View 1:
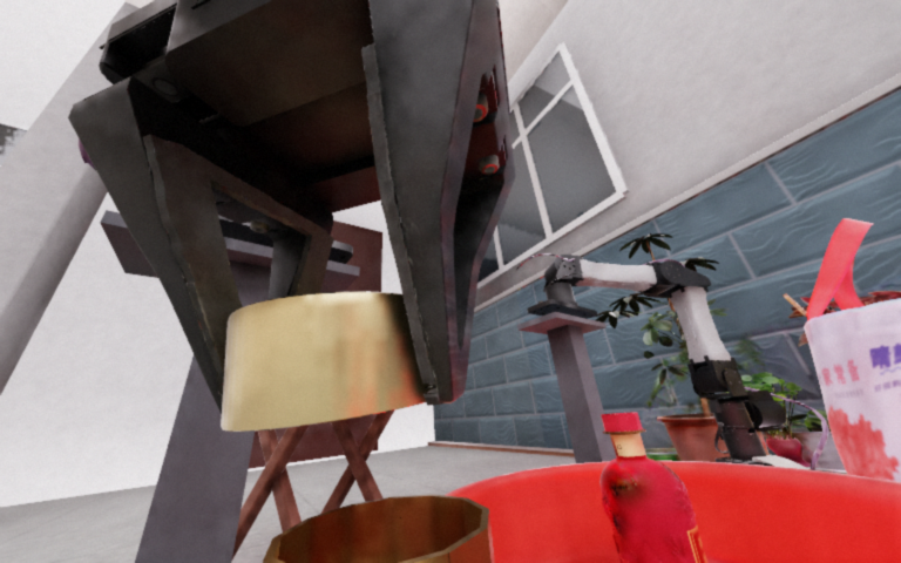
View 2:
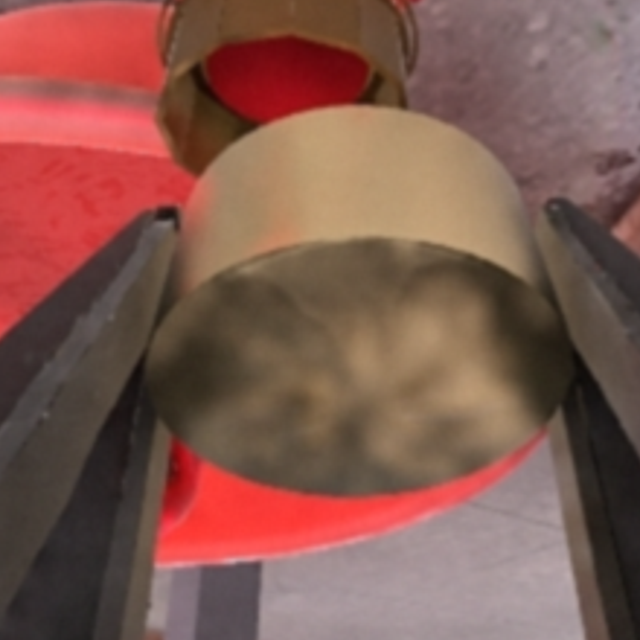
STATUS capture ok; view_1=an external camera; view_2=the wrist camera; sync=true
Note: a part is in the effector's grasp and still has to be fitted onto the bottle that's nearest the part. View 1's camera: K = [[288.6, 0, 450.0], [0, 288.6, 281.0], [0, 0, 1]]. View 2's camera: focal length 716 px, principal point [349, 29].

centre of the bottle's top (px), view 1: [385, 522]
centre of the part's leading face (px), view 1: [346, 407]
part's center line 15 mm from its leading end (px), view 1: [345, 343]
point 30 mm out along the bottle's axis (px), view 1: [387, 367]
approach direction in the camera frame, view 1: [0.08, 0.91, -0.41]
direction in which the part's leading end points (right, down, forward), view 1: [0.12, 0.95, -0.28]
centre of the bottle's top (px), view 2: [285, 127]
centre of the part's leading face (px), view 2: [354, 239]
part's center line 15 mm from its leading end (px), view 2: [357, 333]
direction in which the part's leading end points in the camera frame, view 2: [-0.02, -0.51, 0.86]
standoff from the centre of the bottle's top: 22.0 mm
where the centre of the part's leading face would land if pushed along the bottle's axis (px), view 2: [350, 124]
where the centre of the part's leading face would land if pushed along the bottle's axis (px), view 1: [339, 522]
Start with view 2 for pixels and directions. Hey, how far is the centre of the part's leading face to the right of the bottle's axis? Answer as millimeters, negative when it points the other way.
+10.6
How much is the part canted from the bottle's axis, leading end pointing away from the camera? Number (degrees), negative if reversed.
+8.4
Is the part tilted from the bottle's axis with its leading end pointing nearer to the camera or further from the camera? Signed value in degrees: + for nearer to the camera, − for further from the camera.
-8.4
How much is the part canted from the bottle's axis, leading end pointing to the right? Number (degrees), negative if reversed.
+0.6
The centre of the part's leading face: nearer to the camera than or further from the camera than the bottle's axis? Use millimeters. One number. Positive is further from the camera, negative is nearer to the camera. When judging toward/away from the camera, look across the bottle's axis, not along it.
-0.8
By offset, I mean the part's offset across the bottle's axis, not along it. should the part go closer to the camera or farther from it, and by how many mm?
farther from the camera, 0.8 mm
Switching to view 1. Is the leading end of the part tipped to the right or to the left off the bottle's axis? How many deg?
4.3 degrees right
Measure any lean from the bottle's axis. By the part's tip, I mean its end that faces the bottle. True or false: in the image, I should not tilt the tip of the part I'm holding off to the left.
False
